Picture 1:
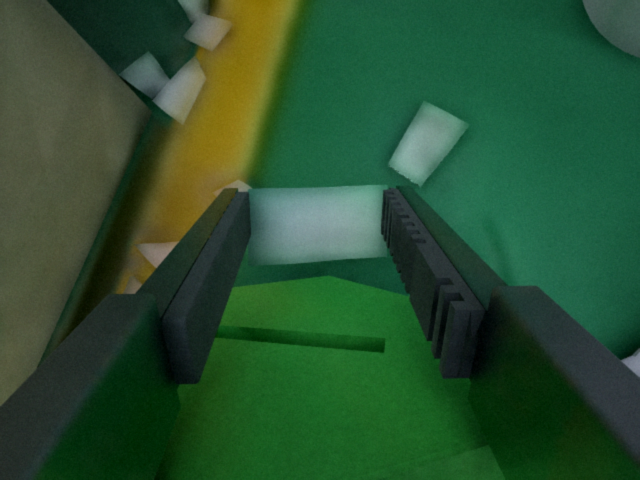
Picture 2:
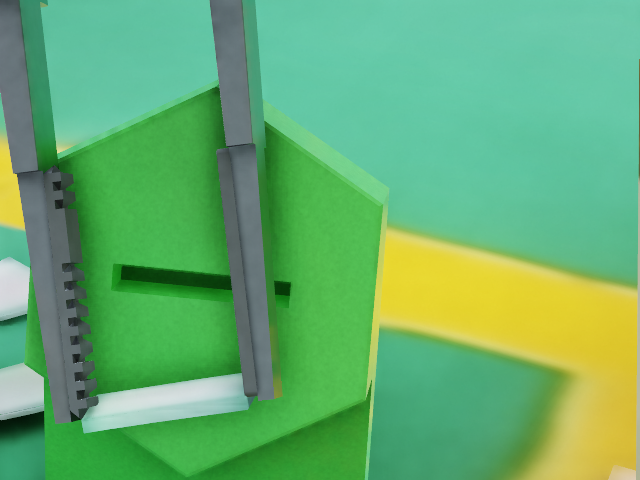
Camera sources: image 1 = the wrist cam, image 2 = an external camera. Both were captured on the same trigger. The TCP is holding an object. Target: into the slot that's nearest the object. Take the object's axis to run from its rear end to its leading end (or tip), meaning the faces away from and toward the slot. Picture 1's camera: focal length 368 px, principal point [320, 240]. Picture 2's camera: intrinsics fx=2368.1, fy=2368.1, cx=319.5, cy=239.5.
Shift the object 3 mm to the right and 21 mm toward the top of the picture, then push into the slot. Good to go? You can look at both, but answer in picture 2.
No. Twist the object 14° clockwise, as seen from its rear end. Then make that move, and guide it straight in.
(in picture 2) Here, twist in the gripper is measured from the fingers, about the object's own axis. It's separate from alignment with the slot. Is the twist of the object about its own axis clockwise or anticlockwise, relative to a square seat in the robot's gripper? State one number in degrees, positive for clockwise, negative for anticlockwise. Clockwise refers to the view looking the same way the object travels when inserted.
-2
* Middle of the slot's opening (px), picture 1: [293, 337]
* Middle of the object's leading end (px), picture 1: [317, 262]
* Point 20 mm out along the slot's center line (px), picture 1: [290, 253]
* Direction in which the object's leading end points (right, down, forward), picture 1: [0.03, 0.98, 0.20]
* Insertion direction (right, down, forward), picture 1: [0.02, 0.97, 0.22]
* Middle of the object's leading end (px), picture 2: [180, 388]
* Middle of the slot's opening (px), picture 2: [200, 285]
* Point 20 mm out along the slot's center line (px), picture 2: [187, 305]
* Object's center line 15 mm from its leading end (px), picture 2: [170, 407]
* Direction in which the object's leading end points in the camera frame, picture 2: [0.08, -0.22, 0.97]
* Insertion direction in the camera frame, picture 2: [0.10, -0.20, 0.98]
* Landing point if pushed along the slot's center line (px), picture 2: [188, 374]
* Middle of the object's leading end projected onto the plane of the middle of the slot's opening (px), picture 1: [318, 302]
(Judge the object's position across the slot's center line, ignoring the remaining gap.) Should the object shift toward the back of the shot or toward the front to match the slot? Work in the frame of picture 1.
Toward the front
